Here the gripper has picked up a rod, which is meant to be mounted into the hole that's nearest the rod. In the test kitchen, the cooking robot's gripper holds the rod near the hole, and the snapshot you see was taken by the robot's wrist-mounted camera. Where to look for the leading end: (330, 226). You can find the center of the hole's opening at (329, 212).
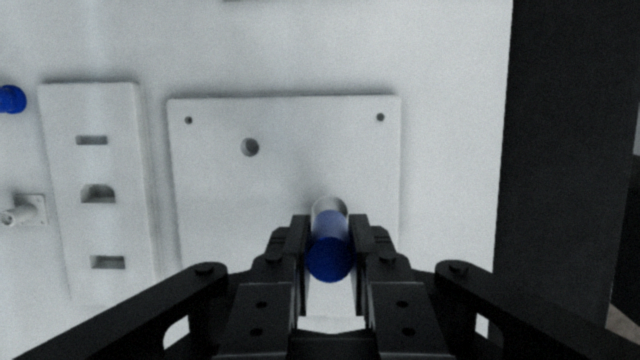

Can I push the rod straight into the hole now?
No. Swing the rod's back end 2 degrees left and 6 degrees to the far side, pivoting on its leading end. Shift the rod 1.7 mm left and 3.2 mm to the near side. Then push it straight in.
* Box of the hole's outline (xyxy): [311, 195, 347, 229]
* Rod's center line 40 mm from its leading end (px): (329, 252)
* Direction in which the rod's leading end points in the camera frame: [0.03, -0.12, 0.99]
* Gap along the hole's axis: 10.1 mm
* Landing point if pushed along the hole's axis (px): (331, 219)
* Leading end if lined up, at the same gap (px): (328, 219)
